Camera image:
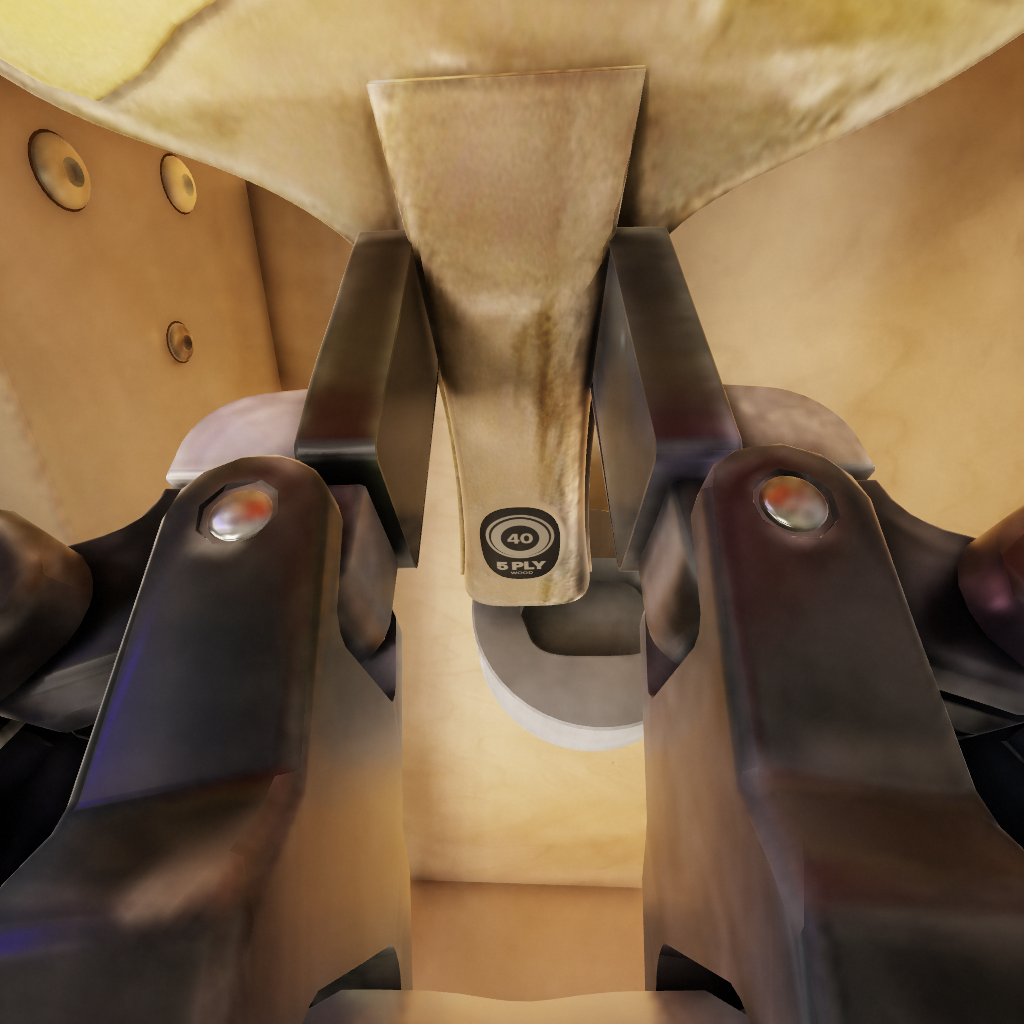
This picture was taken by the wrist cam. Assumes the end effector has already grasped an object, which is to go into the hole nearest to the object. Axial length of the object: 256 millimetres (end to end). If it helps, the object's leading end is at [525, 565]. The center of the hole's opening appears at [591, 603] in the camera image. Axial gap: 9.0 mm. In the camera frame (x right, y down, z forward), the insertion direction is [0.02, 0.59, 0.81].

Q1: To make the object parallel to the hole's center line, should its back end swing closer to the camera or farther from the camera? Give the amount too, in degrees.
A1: Closer, 1°

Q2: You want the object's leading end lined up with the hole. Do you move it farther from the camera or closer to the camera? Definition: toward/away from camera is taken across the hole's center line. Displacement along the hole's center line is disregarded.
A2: Closer

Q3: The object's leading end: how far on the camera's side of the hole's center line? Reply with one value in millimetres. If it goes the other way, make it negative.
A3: -4.0

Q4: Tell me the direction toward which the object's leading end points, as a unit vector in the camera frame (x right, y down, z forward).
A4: [0.02, 0.60, 0.80]

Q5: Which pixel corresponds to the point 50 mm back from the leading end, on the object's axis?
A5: [525, 426]

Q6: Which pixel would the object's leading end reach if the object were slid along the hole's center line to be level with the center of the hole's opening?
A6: [525, 582]
